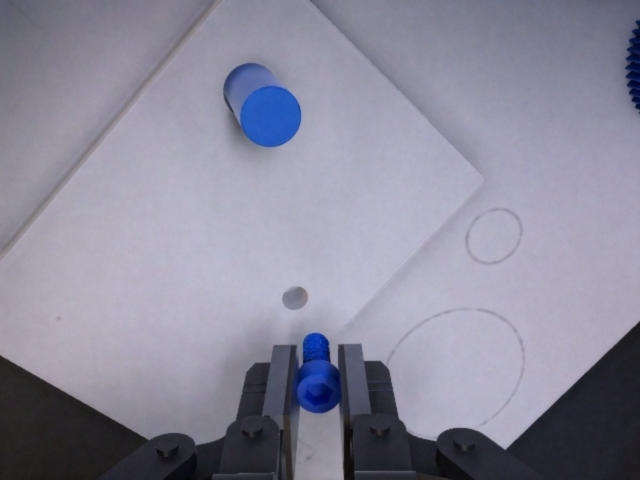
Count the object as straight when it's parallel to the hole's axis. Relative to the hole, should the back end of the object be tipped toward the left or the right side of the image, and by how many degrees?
Toward the right side, 9 degrees

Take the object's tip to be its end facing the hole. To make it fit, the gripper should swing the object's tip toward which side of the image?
Left

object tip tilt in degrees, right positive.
9

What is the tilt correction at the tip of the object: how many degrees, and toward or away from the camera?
6° toward the camera

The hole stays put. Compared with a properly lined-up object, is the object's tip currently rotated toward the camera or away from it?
The tip is rotated 6° away from the camera.

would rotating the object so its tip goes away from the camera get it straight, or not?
no

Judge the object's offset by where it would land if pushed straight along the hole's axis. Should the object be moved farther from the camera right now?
No

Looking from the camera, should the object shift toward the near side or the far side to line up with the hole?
Near side

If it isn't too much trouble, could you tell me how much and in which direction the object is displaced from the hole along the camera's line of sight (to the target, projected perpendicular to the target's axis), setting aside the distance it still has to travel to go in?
3 mm away from the camera
